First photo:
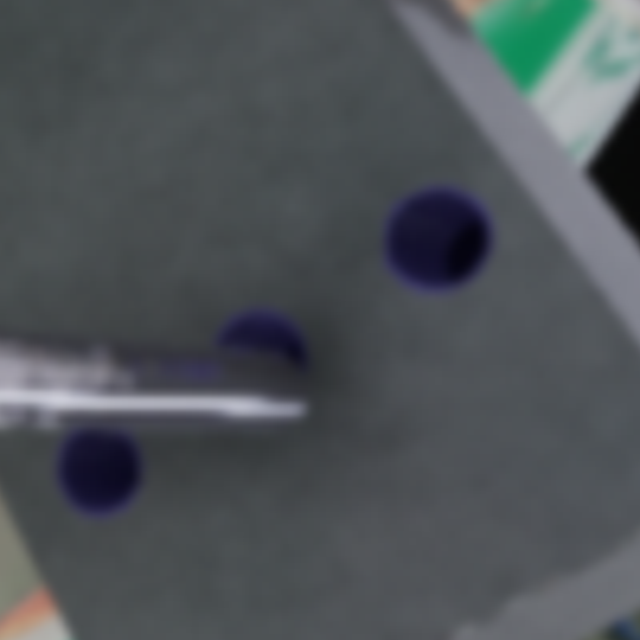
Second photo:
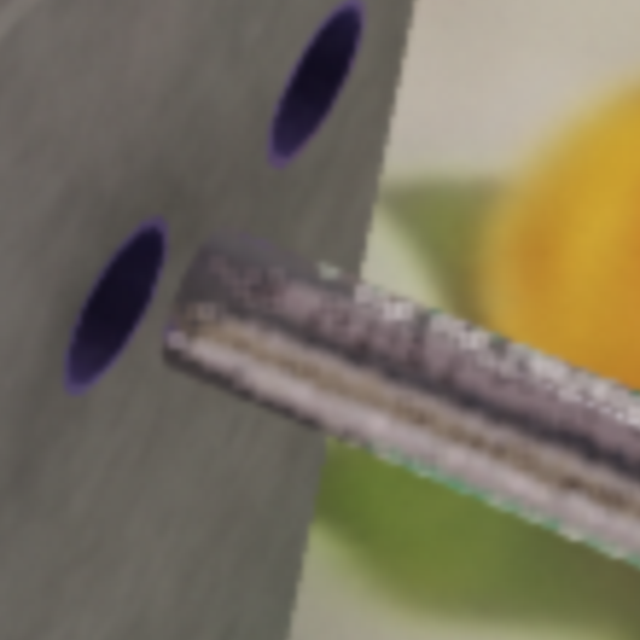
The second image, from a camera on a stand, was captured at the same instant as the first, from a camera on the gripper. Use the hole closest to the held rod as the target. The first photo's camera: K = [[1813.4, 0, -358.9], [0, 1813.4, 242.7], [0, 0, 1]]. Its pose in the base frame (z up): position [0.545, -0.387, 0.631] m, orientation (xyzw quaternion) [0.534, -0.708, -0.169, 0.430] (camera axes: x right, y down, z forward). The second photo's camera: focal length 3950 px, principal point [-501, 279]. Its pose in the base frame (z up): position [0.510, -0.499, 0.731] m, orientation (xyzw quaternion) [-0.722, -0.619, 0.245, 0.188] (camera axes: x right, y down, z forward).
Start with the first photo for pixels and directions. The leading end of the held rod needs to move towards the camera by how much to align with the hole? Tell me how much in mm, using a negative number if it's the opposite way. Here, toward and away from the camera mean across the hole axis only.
-4.0
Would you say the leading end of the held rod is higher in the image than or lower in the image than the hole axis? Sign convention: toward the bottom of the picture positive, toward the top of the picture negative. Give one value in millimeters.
2.6
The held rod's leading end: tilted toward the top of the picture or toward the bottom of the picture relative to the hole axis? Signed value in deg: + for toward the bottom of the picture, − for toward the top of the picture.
-5
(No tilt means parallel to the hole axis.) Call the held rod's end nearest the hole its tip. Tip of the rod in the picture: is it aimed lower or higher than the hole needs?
higher
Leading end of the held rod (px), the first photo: [268, 390]
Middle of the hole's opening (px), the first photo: [258, 360]
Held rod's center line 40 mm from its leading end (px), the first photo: [28, 379]
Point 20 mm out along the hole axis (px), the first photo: [156, 334]
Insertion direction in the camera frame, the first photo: [0.69, 0.16, 0.71]
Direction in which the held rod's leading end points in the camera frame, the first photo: [0.71, 0.08, 0.70]
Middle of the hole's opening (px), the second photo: [116, 306]
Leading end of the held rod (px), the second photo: [198, 297]
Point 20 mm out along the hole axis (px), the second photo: [469, 489]
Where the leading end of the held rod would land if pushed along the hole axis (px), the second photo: [114, 254]
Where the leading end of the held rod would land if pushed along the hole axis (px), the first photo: [290, 395]
